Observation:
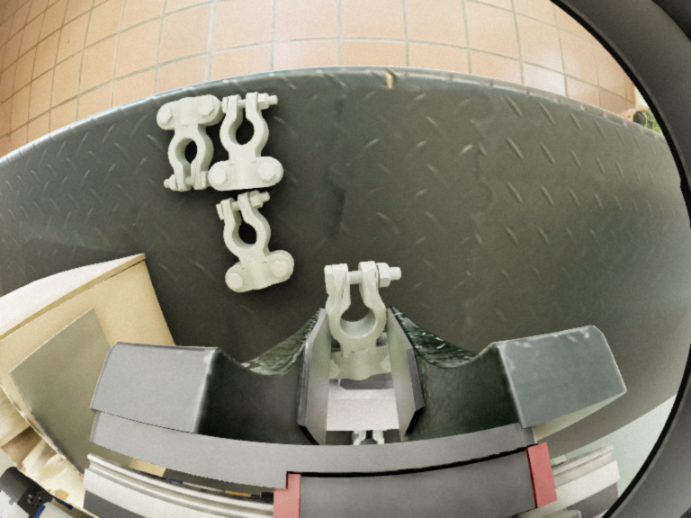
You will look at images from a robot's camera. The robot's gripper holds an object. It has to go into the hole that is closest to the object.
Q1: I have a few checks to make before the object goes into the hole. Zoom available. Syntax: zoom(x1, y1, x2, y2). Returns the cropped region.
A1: zoom(250, 210, 470, 430)
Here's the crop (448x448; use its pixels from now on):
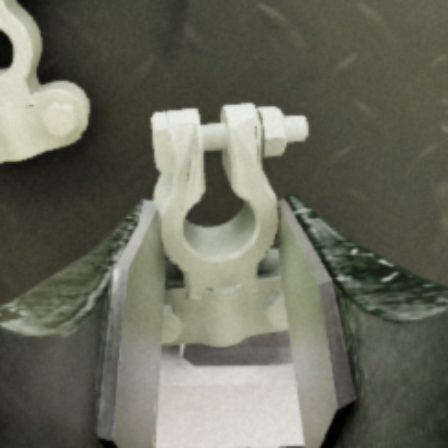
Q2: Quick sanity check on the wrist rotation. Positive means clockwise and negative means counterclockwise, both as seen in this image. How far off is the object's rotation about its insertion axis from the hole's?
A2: -6°
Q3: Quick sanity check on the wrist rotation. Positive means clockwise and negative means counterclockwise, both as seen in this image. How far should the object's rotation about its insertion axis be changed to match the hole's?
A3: 6°
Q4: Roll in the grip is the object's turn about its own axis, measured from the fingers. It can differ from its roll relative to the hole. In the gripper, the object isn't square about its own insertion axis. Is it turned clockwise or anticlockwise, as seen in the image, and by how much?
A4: anticlockwise, 7°
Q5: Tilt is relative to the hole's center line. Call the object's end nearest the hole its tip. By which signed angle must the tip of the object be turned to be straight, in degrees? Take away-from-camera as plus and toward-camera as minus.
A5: +10°
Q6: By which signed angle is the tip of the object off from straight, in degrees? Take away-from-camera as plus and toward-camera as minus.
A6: -10°
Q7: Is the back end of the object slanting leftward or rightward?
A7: It slants leftward.
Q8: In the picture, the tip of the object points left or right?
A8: right
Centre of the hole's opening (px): [270, 337]
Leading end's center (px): [220, 327]
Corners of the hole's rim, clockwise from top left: [180, 313], [349, 309], [362, 359], [180, 366]
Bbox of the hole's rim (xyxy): [180, 309, 362, 366]
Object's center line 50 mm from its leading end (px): [213, 159]
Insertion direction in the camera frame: [-0.02, 0.86, 0.52]
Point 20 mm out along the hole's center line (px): [278, 290]
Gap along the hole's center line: 4.7 mm
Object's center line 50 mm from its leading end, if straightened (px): [233, 182]
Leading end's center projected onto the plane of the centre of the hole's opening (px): [219, 337]
